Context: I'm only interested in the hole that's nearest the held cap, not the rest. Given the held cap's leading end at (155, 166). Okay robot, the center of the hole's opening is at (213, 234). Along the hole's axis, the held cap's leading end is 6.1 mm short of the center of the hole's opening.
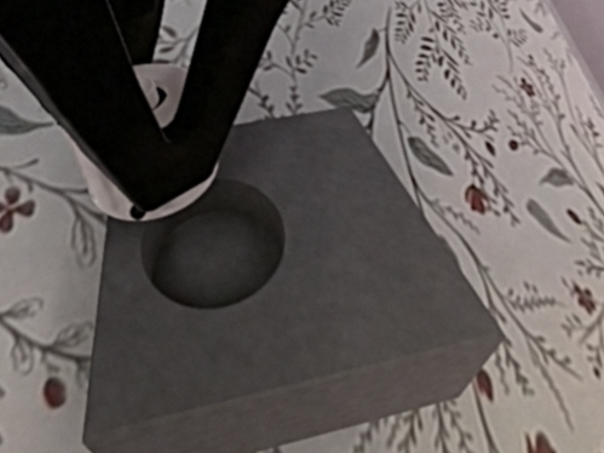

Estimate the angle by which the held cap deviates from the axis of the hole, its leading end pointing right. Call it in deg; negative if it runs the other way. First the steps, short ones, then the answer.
Leading end at (155, 166)
10 mm back along its center line: (144, 132)
If it were straight, that would be at (146, 133)
The difference has a component of 2.2 px left
At about 5.01 px/mm, that's 2.2 / 5.01 = 0.4 mm
Its back end leans asin(0.4 / 10) = 2° that way, so its leading end points right
Answer: +2
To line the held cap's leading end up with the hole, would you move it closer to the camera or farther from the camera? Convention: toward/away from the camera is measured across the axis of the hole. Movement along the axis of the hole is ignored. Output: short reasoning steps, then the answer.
Leading end at (155, 166), hole at (213, 234)
Gap along the axis ≈ 6.1 mm
Pushed straight in, it lands at (160, 185)
Its miss has a component of 60.8 px farther from the camera
Scale that way ≈ 3.75 px/mm
Offset = 60.8 / 3.75 = 16.2 mm
Answer: Closer
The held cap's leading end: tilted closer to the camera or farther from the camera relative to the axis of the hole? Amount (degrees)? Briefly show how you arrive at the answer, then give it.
Leading end at (155, 166)
10 mm back along its center line: (144, 132)
If it were straight, that would be at (146, 133)
The difference has a component of 1.2 px farther from the camera
At about 3.12 px/mm, that's 1.2 / 3.12 = 0.4 mm
Its back end leans asin(0.4 / 10) = 2° that way, so its leading end points closer to the camera
Answer: 2° closer
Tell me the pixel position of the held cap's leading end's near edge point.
(162, 217)
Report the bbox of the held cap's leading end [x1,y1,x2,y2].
[90, 125, 218, 221]
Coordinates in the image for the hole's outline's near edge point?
(232, 304)
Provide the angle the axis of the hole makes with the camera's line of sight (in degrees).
35
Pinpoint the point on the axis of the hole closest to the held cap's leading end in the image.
(210, 215)
